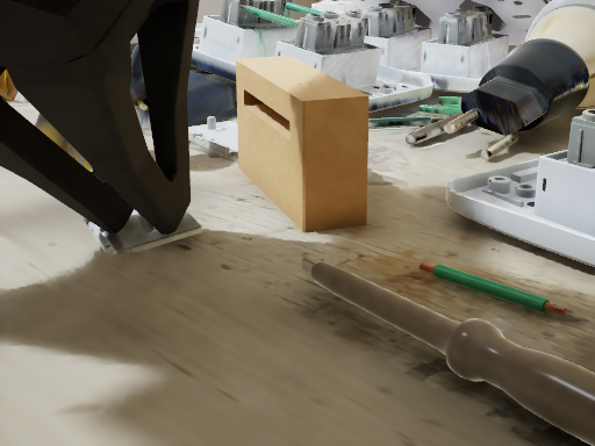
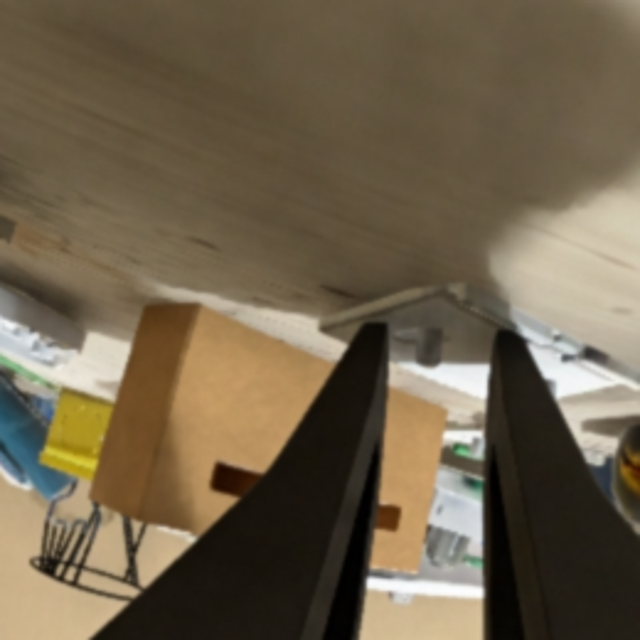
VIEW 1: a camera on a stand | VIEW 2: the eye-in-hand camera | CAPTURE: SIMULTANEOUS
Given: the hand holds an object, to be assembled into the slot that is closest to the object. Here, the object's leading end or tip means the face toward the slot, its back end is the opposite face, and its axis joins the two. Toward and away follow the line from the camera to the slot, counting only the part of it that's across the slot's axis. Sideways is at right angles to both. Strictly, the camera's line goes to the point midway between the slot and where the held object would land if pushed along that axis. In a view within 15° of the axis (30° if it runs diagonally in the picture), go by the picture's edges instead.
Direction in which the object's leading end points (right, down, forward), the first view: [0.91, -0.27, 0.31]

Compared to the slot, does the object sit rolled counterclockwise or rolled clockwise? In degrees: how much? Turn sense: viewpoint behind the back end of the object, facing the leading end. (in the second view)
0 degrees

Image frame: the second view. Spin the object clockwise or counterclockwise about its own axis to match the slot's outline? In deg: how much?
0 degrees
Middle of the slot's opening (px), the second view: (315, 501)
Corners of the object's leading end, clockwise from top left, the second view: (319, 320), (506, 398), (505, 408), (317, 333)
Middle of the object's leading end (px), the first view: (181, 205)
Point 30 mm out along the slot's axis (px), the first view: (167, 120)
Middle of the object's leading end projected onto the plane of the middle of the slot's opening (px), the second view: (300, 369)
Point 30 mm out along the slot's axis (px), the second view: (443, 524)
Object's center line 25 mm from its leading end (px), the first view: (97, 229)
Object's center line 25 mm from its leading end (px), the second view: (559, 338)
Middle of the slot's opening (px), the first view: (265, 112)
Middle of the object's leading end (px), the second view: (422, 370)
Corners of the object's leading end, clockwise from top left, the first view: (161, 183), (202, 225), (203, 231), (162, 188)
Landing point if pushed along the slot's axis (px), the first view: (277, 195)

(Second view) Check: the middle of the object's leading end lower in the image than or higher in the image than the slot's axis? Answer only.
Higher

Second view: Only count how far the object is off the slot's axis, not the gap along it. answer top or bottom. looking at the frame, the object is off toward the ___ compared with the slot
top
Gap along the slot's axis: 29.3 mm

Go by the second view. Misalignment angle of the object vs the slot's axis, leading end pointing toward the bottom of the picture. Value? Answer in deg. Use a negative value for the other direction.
9

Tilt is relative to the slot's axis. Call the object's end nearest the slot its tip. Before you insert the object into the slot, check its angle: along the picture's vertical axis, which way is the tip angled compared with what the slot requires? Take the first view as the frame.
Up

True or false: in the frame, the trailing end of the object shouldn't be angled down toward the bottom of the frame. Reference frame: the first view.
True

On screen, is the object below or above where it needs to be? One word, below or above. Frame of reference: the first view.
below
